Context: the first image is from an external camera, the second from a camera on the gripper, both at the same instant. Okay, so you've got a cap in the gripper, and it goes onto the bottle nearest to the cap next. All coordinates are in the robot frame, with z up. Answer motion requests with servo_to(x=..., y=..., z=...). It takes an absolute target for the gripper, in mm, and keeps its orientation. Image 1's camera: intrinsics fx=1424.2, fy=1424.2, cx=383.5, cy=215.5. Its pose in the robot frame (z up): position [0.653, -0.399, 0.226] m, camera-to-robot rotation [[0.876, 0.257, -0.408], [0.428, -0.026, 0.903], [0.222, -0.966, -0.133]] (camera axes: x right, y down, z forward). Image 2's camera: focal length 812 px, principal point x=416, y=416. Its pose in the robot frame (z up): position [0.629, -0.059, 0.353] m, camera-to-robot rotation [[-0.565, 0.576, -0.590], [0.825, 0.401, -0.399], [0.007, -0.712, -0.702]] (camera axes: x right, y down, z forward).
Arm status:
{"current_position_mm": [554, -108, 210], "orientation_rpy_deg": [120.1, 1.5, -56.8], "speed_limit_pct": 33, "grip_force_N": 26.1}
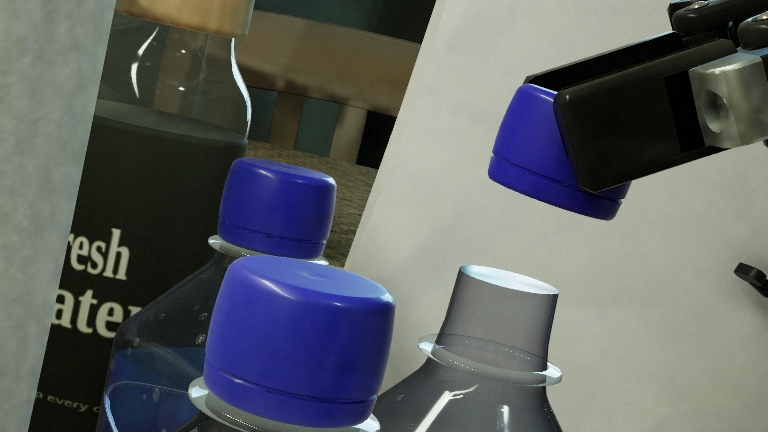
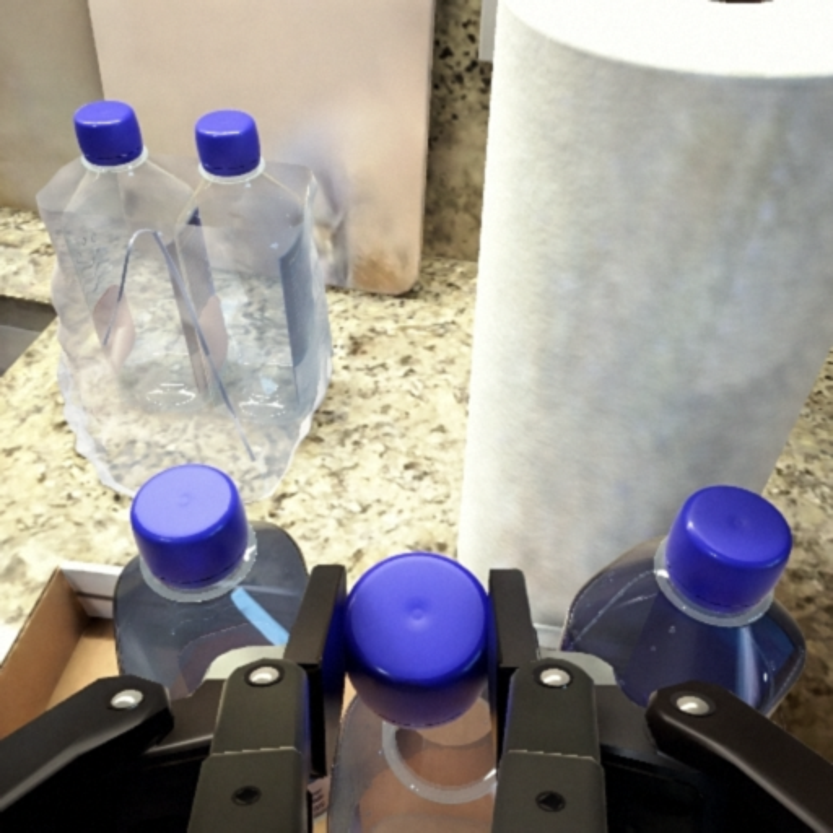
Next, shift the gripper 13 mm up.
servo_to(x=554, y=-108, z=223)
